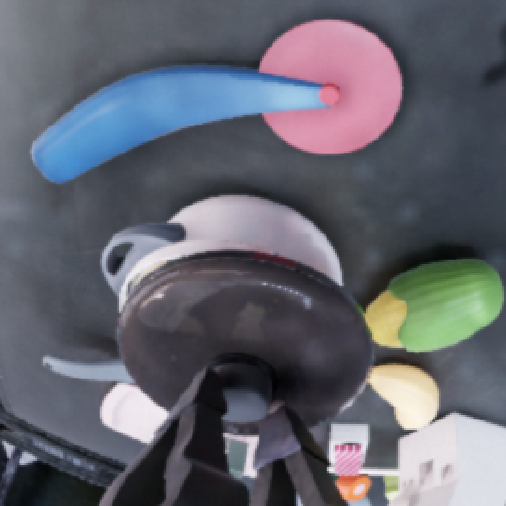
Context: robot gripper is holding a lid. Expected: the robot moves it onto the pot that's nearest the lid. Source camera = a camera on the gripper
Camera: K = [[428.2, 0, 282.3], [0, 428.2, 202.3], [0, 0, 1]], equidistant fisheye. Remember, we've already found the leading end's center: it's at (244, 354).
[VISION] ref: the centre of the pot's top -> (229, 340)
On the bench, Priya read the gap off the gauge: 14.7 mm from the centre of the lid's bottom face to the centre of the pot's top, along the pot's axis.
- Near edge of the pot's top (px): (246, 260)
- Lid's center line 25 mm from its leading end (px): (238, 398)
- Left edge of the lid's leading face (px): (120, 326)
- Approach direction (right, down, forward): [0.12, -0.59, 0.80]
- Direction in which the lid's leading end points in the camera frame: [0.03, -0.45, 0.89]
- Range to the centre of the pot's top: 21.5 cm
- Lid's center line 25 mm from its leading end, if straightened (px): (233, 403)
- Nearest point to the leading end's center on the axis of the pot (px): (223, 365)

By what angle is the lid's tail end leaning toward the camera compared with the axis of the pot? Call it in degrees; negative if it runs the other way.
10.5

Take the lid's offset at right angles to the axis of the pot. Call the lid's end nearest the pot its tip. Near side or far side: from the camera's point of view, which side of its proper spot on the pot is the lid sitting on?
Near side

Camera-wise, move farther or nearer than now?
Farther

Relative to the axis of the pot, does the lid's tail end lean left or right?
Right

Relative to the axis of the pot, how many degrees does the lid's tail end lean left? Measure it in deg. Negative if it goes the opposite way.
-3.0

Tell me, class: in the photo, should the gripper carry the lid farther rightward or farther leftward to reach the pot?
It should carry it farther leftward.
